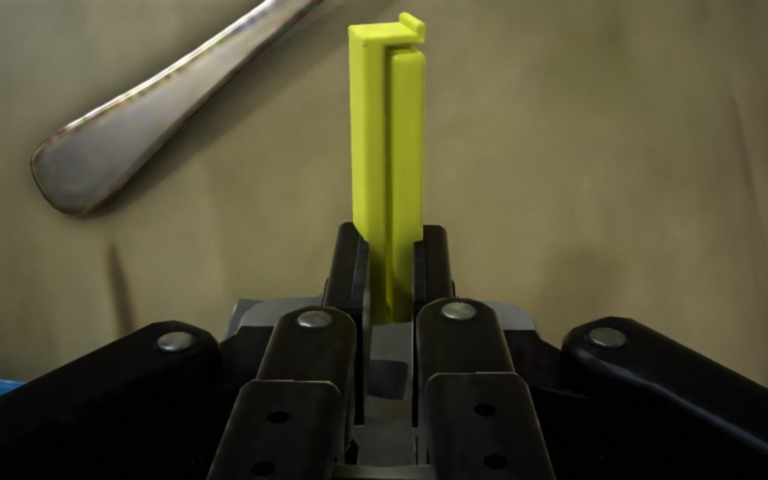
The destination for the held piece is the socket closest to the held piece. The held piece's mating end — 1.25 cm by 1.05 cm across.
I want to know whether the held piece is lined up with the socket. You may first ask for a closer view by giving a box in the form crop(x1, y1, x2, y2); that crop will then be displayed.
crop(290, 90, 660, 460)
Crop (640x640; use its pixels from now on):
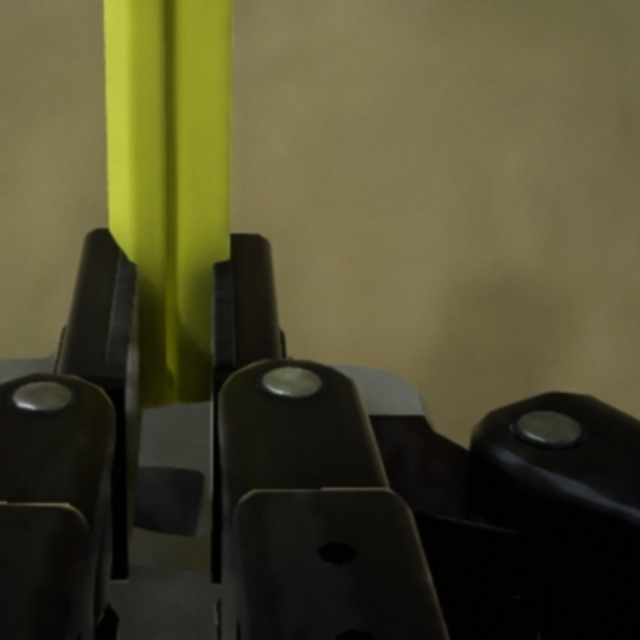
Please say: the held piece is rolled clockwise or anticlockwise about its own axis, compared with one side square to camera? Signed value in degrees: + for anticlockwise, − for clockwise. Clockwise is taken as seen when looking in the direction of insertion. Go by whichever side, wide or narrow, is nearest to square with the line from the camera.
+16
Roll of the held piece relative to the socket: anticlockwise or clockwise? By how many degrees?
17 degrees anticlockwise
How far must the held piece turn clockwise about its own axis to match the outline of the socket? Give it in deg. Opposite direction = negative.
+17
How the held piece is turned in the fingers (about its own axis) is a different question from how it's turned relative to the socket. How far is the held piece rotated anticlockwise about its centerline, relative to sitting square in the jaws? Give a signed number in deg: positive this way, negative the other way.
+17
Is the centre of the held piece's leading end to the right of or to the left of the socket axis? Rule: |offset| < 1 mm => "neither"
neither
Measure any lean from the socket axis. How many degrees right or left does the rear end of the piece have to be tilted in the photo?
7° right.
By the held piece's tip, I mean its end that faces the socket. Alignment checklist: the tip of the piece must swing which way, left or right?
left
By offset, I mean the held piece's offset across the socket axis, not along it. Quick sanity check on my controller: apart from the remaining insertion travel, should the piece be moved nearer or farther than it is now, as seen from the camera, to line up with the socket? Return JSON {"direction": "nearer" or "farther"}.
{"direction": "nearer"}
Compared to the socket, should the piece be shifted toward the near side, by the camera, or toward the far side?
Toward the near side, 0.8 mm.
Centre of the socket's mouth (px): [155, 497]
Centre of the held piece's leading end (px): [167, 389]
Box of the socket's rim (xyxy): [103, 466, 205, 536]
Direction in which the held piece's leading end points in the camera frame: [0.01, 0.91, 0.42]
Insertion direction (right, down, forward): [-0.12, 0.90, 0.42]
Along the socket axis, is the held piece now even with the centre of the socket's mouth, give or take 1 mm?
No
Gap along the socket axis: 13.8 mm
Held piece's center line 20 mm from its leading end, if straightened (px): [190, 225]
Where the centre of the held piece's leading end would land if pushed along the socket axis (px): [152, 493]
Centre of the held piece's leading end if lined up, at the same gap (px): [170, 393]
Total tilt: 7 degrees
